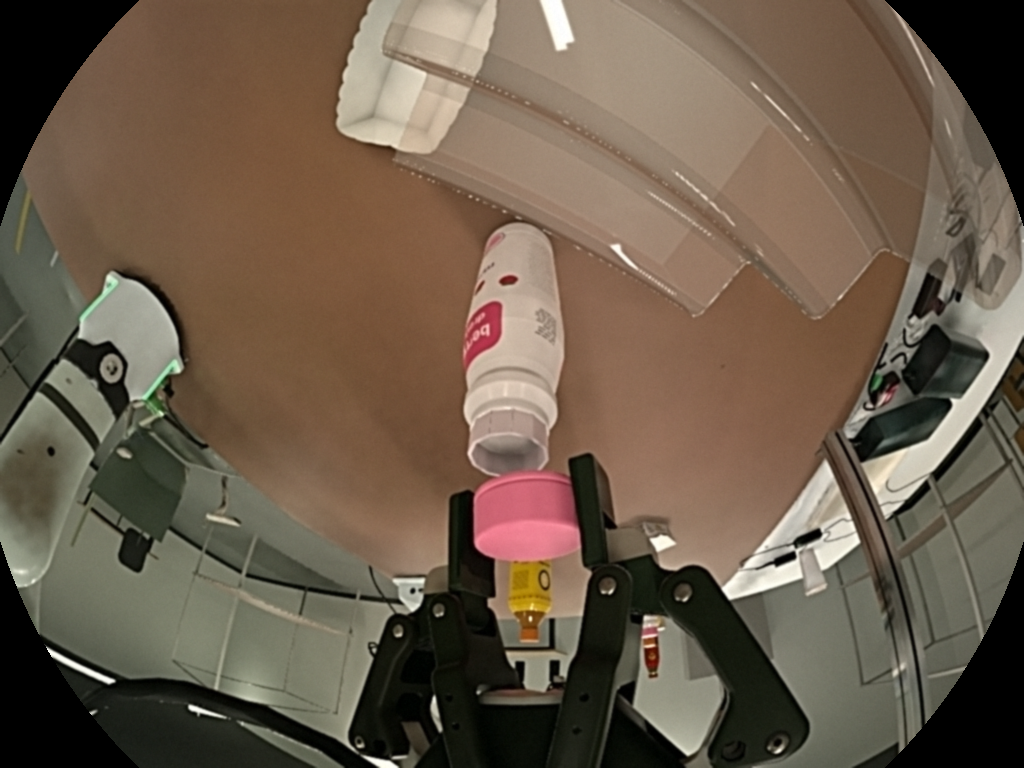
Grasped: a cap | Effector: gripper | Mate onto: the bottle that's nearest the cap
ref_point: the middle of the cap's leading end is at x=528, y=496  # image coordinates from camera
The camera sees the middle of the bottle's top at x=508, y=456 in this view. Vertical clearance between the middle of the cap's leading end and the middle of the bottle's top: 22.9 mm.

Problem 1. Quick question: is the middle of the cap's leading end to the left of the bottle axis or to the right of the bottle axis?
right
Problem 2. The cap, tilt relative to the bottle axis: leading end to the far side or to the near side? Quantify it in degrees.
near side, 1 deg
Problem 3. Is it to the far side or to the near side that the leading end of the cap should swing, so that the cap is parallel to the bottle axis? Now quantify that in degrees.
far side, 1 deg
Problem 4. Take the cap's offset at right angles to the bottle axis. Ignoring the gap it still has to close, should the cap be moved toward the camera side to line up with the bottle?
No
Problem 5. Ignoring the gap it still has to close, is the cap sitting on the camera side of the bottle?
Yes
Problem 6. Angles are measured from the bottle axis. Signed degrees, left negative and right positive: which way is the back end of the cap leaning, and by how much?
+4°
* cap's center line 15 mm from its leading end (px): x=531, y=534
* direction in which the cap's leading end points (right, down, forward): [-0.04, -0.70, 0.71]
